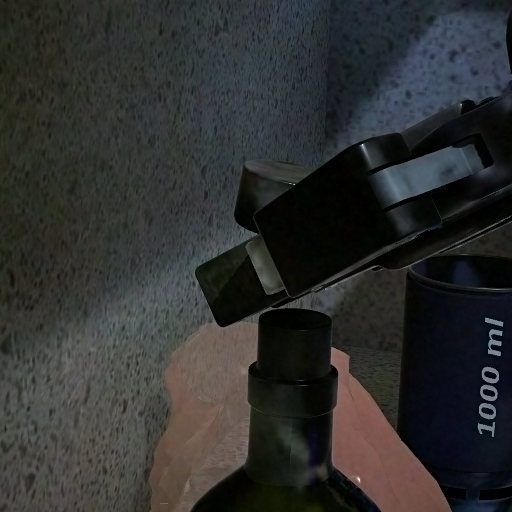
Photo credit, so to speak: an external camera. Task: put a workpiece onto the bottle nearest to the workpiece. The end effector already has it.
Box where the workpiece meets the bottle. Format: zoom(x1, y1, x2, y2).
zoom(160, 170, 390, 400)
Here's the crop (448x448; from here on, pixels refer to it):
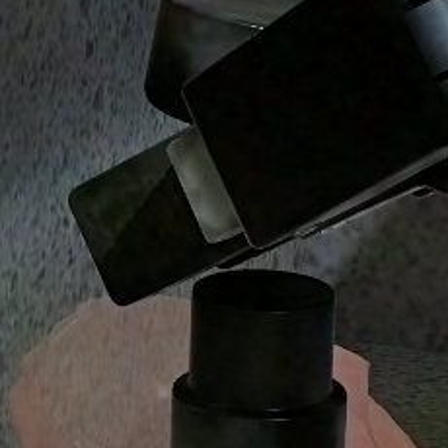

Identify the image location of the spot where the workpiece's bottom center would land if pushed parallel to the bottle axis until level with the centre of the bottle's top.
[223, 283]

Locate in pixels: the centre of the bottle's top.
[264, 288]

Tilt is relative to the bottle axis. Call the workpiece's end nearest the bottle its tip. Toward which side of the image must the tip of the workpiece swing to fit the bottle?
Right

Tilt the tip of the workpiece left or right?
Right

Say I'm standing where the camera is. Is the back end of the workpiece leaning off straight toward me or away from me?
Toward

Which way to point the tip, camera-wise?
Toward the camera.

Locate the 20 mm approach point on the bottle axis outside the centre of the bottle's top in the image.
[269, 174]

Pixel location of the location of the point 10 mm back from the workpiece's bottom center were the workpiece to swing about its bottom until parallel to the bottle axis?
[231, 54]

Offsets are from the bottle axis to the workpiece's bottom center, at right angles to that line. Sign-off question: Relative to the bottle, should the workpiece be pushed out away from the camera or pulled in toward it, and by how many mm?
In toward the camera, 2 mm

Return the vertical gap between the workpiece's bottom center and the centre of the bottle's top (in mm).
30

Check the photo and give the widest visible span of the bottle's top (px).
145

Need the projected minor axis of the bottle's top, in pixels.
42

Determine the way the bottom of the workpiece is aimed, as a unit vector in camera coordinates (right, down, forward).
[-0.19, 0.94, 0.28]

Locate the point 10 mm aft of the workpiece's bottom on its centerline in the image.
[241, 55]

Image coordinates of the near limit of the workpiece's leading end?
[227, 135]

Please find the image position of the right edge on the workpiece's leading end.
[316, 129]

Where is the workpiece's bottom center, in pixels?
[229, 112]
